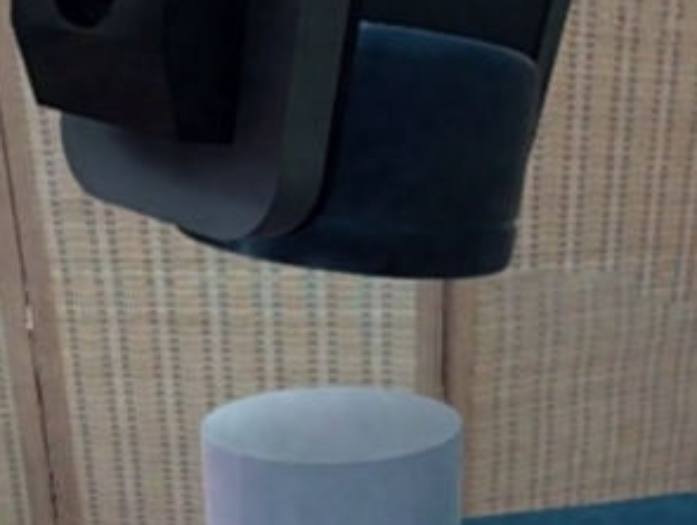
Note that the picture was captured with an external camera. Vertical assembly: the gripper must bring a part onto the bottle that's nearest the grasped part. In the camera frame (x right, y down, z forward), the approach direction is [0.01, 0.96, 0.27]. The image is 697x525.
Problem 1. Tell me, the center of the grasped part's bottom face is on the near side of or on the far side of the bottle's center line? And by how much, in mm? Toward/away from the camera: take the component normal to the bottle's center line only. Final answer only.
1 mm to the near side
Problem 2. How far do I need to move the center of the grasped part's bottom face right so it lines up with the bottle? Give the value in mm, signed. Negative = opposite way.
-1
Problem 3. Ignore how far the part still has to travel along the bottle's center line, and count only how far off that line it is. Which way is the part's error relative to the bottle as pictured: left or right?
Right
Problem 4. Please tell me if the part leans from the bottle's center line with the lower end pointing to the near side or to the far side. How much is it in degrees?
5° to the far side
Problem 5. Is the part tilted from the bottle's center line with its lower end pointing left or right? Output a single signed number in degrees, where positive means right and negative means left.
-7
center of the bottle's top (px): x=331, y=417
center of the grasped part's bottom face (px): x=343, y=243
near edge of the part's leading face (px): x=343, y=275
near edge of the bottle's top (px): x=330, y=463
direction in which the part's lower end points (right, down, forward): [-0.12, 0.93, 0.35]
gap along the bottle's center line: 18 mm
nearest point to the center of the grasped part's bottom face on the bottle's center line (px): x=329, y=242
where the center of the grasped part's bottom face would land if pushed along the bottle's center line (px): x=344, y=420
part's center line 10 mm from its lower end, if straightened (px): x=342, y=133
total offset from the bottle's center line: 2 mm
